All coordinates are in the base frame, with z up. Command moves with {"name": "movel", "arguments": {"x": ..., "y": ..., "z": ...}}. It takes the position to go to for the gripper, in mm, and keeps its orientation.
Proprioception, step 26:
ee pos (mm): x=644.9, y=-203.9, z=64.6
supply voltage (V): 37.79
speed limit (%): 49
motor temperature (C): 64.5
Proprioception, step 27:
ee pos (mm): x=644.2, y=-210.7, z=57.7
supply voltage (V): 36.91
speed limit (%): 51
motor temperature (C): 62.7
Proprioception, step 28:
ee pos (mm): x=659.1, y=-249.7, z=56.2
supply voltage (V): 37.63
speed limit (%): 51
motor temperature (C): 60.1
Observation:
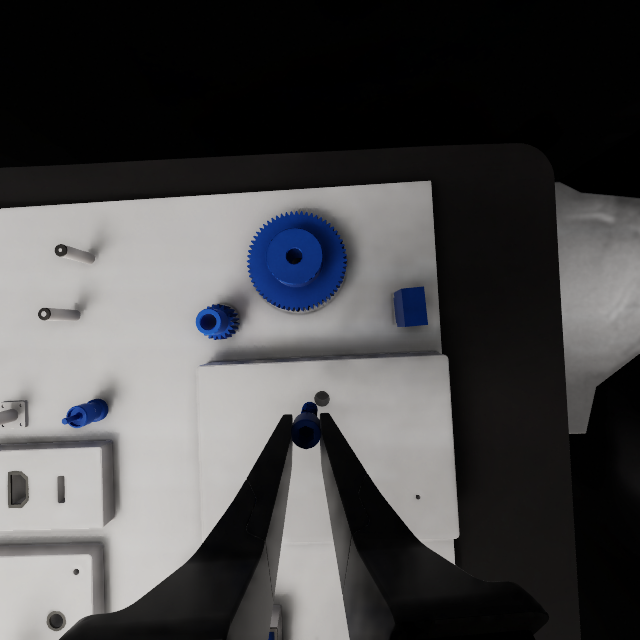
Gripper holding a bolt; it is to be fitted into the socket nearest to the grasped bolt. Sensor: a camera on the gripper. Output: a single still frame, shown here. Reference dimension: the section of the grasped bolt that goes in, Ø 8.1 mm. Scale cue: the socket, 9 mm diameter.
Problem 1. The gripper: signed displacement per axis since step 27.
x=14.9, y=-39.0, z=-1.5

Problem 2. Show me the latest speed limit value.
51%
